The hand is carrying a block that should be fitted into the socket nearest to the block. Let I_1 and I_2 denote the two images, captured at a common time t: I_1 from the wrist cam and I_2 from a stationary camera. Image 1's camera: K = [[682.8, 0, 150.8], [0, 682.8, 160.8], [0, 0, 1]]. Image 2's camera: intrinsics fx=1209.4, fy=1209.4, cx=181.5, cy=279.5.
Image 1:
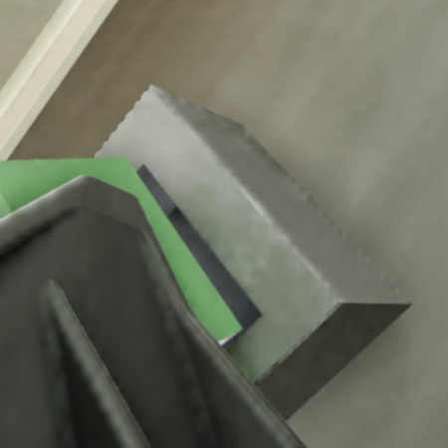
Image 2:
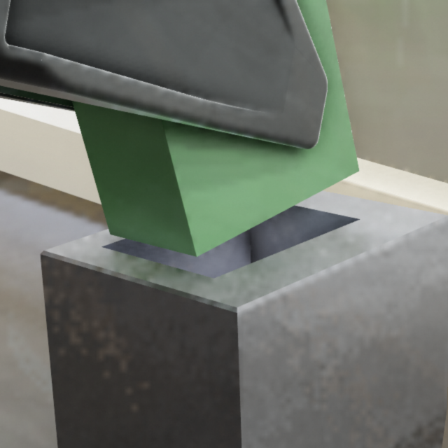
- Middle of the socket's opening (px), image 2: (233, 232)
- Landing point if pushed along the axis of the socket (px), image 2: (235, 232)
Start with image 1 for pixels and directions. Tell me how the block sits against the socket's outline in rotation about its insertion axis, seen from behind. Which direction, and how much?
Clockwise, 8 degrees
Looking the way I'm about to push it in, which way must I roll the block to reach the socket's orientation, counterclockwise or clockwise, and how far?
Counterclockwise, 8°.
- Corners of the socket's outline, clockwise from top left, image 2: (101, 246), (248, 195), (360, 219), (214, 278)
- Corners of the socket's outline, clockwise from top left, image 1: (143, 163), (262, 314), (165, 411), (67, 255)
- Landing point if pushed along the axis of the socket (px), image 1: (154, 279)
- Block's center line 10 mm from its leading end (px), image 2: (222, 150)
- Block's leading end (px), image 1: (137, 278)
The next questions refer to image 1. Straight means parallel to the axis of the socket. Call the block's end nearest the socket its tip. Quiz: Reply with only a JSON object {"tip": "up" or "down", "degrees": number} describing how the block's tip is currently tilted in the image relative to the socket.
{"tip": "up", "degrees": 11}
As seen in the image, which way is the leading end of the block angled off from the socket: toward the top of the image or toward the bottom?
top
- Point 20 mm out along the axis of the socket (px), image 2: (229, 124)
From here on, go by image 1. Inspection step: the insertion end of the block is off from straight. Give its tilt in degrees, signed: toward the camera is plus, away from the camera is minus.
-3°
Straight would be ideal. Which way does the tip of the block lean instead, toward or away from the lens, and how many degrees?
Away from the lens, 3°
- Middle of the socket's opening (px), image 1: (154, 281)
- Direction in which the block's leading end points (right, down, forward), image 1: [0.55, -0.02, 0.83]
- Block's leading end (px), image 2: (234, 202)
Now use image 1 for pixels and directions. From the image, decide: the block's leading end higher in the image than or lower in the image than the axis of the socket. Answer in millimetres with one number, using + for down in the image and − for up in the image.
-0.4
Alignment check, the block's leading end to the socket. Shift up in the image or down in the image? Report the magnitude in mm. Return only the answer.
Down, 0.4 mm
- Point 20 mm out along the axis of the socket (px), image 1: (86, 277)
